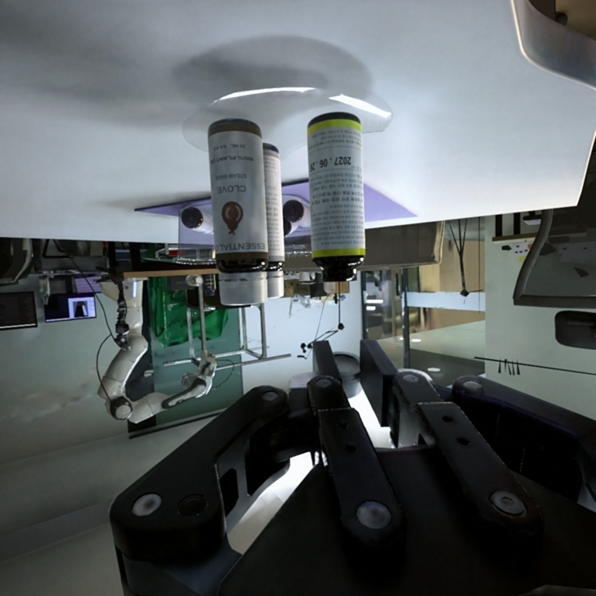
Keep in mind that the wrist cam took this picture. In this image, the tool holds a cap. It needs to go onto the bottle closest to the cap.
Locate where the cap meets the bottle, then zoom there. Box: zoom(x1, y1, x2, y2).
zoom(270, 250, 430, 410)
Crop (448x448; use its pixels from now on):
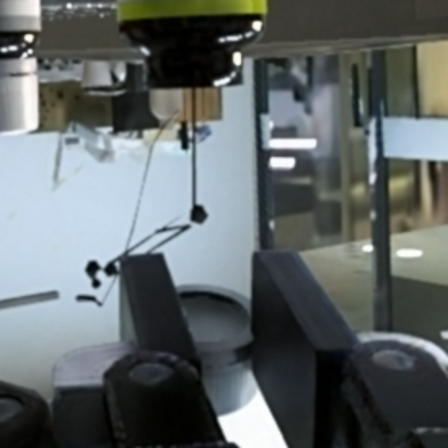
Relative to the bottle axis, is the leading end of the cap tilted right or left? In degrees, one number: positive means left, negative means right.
-4
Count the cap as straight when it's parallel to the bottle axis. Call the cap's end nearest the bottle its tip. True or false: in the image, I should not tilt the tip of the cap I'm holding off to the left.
False
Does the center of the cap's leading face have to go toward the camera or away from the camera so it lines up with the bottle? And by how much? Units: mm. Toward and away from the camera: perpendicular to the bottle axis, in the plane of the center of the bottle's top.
Hard to tell from this view: somewhere between 16 mm toward and 14 mm away. A closer look or another angle would help.
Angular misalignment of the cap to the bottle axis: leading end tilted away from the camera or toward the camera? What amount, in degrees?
toward, 17°
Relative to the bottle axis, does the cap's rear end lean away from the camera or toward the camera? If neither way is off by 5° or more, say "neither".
away
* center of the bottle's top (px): [193, 86]
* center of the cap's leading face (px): [200, 315]
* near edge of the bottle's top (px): [194, 88]
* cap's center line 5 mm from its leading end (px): [199, 340]
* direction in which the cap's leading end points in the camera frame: [-0.01, -0.93, -0.37]
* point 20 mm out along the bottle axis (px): [198, 209]
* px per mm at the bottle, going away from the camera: 0.2
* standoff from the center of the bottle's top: 39 mm
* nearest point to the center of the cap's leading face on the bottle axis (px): [202, 325]
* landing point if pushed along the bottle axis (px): [192, 85]
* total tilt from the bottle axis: 18°
